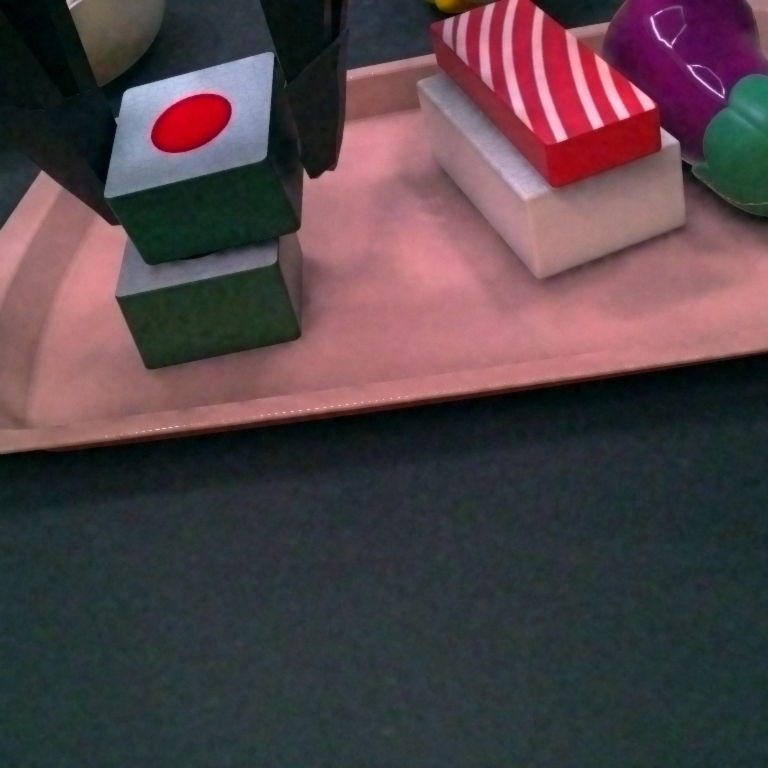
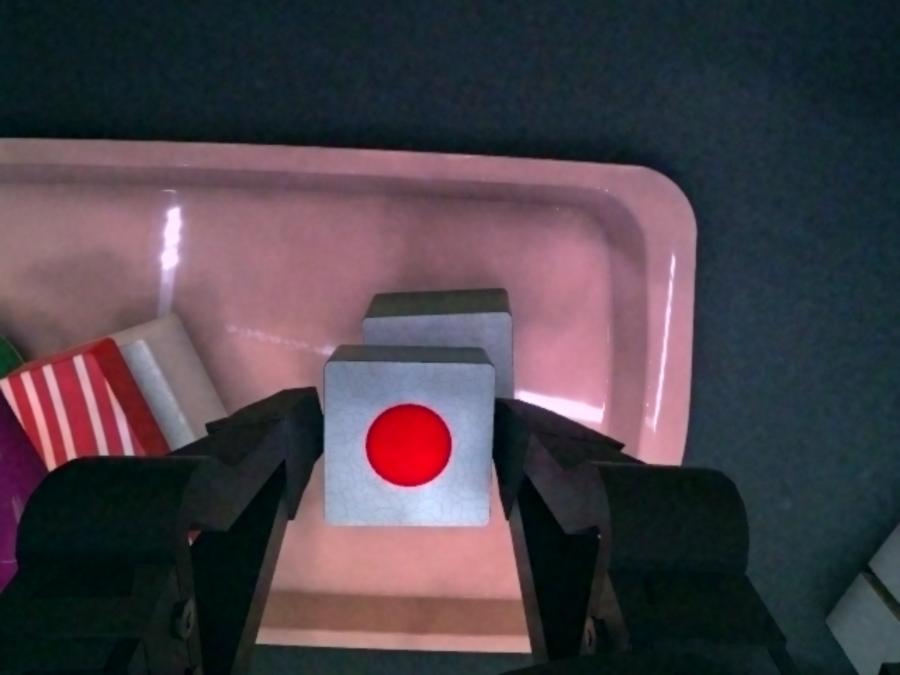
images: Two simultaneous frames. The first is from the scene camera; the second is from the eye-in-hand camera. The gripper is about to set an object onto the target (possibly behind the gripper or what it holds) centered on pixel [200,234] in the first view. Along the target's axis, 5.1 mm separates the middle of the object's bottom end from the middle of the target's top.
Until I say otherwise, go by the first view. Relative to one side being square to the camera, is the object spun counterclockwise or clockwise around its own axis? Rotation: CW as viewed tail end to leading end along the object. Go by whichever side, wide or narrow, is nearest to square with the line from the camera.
Clockwise

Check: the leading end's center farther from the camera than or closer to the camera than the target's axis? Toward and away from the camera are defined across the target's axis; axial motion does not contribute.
Farther

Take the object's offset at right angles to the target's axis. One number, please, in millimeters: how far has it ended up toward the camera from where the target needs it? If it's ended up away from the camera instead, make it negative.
-4.7 mm

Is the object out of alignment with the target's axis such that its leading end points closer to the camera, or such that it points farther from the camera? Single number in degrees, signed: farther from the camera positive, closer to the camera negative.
10

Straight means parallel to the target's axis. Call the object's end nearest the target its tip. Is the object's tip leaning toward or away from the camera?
It's leaning away from the camera.

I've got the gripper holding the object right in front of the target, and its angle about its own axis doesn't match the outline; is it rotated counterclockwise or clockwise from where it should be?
It's rotated 5° clockwise from where it should be.

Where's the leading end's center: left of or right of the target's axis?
Right

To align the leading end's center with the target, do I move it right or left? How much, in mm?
9.0 mm left
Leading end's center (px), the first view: (228, 193)
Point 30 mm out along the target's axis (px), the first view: (157, 116)
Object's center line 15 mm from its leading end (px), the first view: (202, 144)
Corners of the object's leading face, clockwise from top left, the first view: (162, 158), (307, 122), (302, 232), (145, 268)
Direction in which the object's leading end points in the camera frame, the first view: [0.29, 0.61, 0.74]
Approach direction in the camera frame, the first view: [0.21, 0.76, 0.61]
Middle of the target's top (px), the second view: (440, 385)
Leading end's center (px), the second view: (409, 419)
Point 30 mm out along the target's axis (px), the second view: (434, 444)
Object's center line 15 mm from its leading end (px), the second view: (409, 437)
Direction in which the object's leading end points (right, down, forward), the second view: [-0.05, -0.15, 0.99]
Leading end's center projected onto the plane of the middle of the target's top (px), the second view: (411, 410)
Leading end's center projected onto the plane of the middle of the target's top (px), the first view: (234, 212)

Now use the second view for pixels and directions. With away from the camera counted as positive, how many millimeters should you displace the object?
-8.0 mm

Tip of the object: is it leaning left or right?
Left.

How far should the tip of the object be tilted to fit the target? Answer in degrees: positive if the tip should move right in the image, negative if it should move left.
+3°
